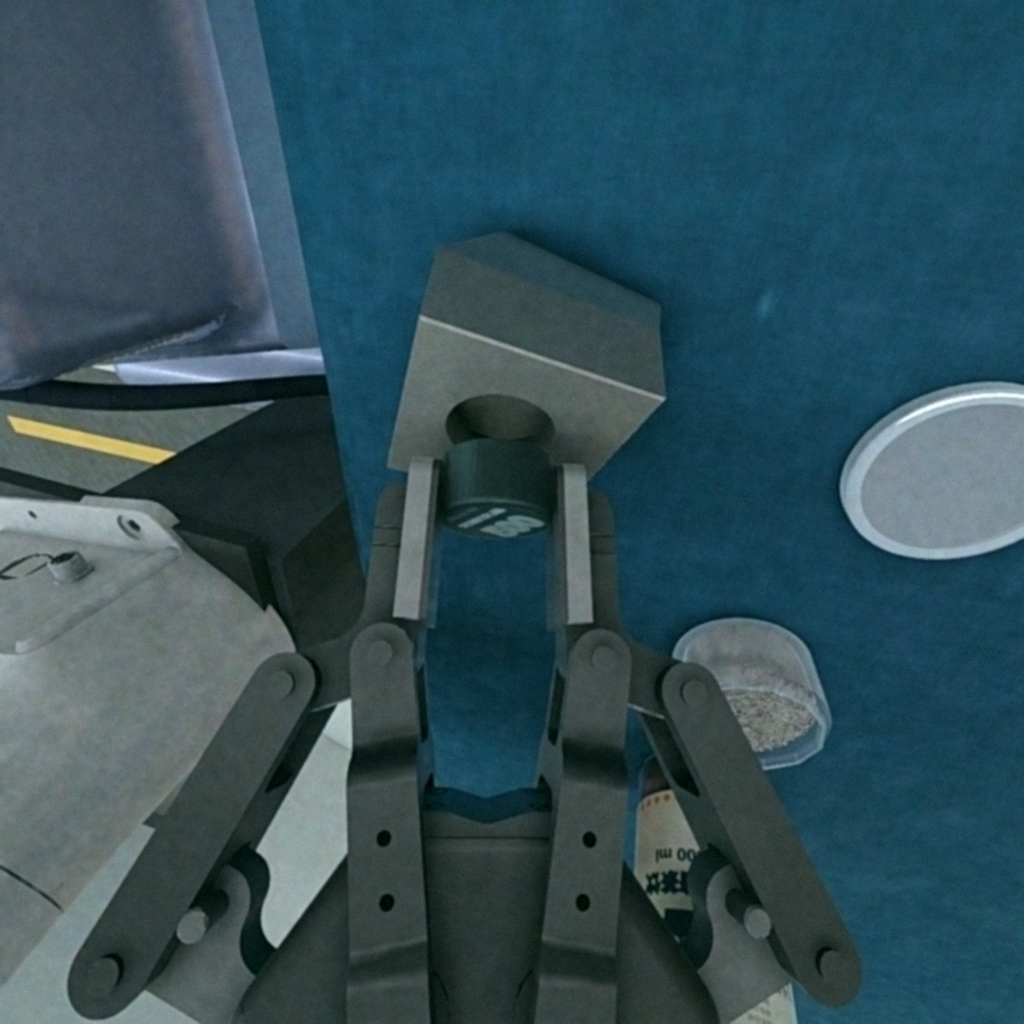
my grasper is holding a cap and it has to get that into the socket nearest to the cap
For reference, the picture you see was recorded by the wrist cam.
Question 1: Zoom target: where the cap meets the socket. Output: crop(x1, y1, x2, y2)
crop(420, 350, 650, 580)
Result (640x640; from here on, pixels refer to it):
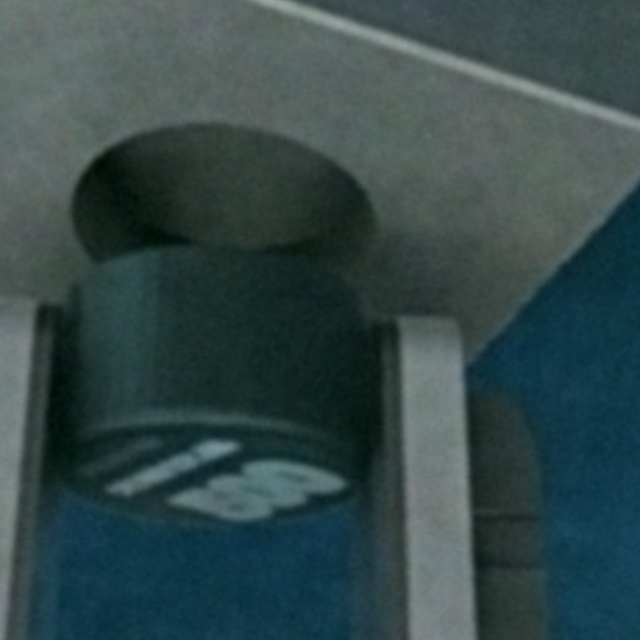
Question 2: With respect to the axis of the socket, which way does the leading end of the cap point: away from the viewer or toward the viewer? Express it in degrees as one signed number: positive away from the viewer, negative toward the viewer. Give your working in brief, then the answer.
Leading end at (216,318)
10 mm back along its center line: (212,421)
If it were straight, that would be at (204,413)
The difference has a component of 8.6 px away from the viewer
At about 5.76 px/mm, that's 8.6 / 5.76 = 1.5 mm
Its back end leans asin(1.5 / 10) = 9° that way, so its leading end points toward the viewer
Final answer: -9
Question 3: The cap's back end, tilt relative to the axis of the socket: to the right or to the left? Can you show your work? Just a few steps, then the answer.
Leading end at (216,318)
10 mm back along its center line: (212,421)
If it were straight, that would be at (204,413)
The difference has a component of 8.7 px to the right
At about 11.46 px/mm, that's 8.7 / 11.46 = 0.8 mm
Its back end leans asin(0.8 / 10) = 5° that way, so its leading end points to the left
Final answer: Right
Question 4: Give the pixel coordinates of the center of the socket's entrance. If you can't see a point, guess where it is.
(224,231)
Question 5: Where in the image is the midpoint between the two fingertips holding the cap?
(213,415)
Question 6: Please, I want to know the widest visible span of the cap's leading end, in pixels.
311 px
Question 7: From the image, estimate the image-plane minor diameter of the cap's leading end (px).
136 px
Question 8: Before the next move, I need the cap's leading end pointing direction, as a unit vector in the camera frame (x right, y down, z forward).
[0.02, -0.94, 0.34]
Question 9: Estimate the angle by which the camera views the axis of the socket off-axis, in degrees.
52°
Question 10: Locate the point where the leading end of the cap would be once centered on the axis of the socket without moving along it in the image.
(213,318)
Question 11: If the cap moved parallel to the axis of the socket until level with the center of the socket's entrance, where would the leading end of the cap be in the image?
(226,231)
